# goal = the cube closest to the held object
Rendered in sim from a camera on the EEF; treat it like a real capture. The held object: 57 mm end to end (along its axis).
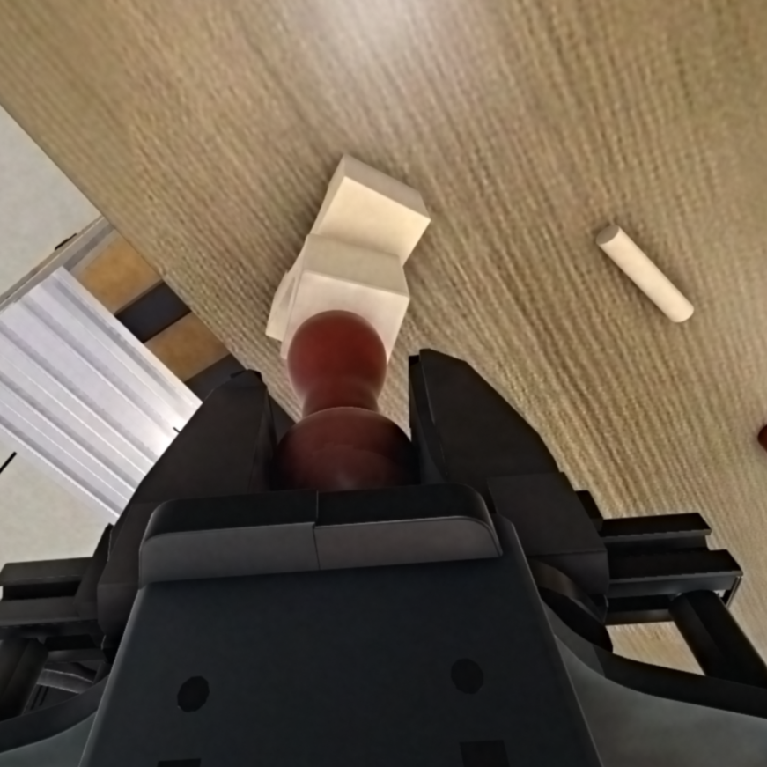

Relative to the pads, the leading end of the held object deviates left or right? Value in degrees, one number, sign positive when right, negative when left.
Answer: -2
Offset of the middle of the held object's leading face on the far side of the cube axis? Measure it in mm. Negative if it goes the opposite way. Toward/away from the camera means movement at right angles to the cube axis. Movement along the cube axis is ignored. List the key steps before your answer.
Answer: Leading end at (335, 349), cube at (344, 330)
Gap along the axis ≈ 8.4 mm
Pushed straight on, it lands at (336, 333)
Its miss has a component of 3.1 px away from the camera
Scale that way ≈ 3.14 px/mm
Offset = 3.1 / 3.14 = 1.0 mm
Final answer: 1.0
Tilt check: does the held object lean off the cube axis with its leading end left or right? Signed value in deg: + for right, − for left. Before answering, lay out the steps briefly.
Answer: Leading end at (335, 349)
50 mm back along its center line: (346, 489)
If it were straight, that would be at (332, 499)
The difference has a component of 13.3 px right
At about 5.58 px/mm, that's 13.3 / 5.58 = 2.4 mm
Its rear end leans asin(2.4 / 50) = 3° that way, so its leading end points left
Final answer: -3
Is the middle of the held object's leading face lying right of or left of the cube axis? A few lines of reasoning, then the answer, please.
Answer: Leading end at (335, 349), cube at (344, 330)
Gap along the axis ≈ 8.4 mm
Pushed straight on, it lands at (336, 333)
Its miss has a component of 7.8 px left
Scale that way ≈ 3.65 px/mm
Offset = 7.8 / 3.65 = 2.1 mm
Final answer: left
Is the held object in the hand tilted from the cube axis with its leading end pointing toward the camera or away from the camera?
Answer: away
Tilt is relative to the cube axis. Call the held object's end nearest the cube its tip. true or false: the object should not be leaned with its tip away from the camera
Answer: true
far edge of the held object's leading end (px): (335, 387)
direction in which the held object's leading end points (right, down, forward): [-0.04, -0.46, 0.88]
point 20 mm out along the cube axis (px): (344, 372)
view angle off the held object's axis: 30°
